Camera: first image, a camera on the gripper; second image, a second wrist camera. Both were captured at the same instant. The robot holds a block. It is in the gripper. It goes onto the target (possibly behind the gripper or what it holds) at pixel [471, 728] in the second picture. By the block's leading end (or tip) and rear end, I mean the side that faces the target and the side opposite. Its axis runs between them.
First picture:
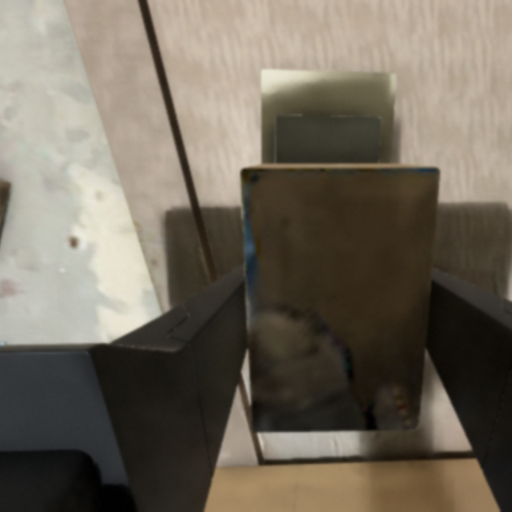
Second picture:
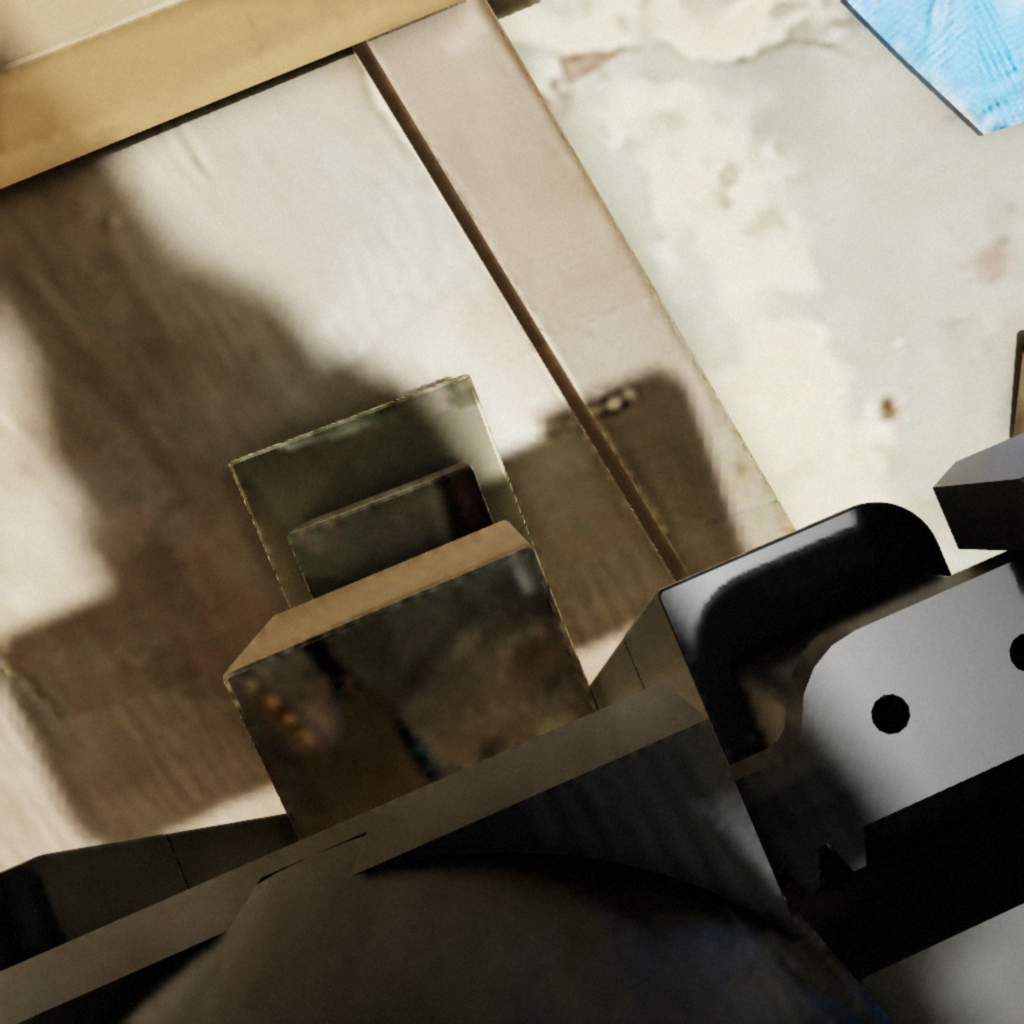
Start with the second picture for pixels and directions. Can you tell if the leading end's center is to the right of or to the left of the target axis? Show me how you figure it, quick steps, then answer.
Leading end at (465, 739), target at (471, 728)
Gap along the axis ≈ 11.3 mm
Pushed straight on, it lands at (462, 719)
Its miss has a component of 7.6 px left
Scale that way ≈ 4.53 px/mm
Offset = 7.6 / 4.53 = 1.7 mm
=> Left

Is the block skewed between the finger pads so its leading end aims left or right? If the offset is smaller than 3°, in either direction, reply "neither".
neither

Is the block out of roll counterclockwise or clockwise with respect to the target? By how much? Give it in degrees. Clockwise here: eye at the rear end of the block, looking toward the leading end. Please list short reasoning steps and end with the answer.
Across its leading end, its midline runs from (349, 789) to (577, 690)
Matched to the target, that would run from (348, 787) to (578, 693)
So it's rolled about 1° counterclockwise
=> Counterclockwise, 1°

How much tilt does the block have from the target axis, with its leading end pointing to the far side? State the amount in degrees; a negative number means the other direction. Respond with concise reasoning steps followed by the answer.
If it were straight, the block would be seen about 23° from end-on
It's seen about 23° from end-on
Its rear end leans 23 - 23 = 0°
=> 0

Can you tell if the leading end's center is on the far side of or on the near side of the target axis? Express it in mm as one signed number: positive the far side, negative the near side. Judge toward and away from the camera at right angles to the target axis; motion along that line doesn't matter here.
-2.5

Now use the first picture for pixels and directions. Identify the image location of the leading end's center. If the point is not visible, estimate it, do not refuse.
(328, 266)

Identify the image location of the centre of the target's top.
(324, 251)

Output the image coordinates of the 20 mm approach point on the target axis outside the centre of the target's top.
(327, 266)

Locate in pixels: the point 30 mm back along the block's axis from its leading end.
(335, 300)

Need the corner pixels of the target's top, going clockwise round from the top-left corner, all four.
(273, 112), (383, 115), (366, 368), (273, 367)

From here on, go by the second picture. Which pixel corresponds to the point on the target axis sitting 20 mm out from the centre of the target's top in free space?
(477, 768)

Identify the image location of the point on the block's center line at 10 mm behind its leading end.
(467, 760)

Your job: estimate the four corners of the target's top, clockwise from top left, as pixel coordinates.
(282, 533), (472, 461), (639, 902), (469, 975)

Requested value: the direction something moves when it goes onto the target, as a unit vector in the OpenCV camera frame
[-0.12, -0.11, 0.99]

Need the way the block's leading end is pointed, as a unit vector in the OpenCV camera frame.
[-0.11, -0.10, 0.99]

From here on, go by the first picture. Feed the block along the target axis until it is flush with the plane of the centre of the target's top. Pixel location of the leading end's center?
(326, 257)

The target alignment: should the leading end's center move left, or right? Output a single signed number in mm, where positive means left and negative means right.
0.4

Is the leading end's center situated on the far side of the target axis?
Yes
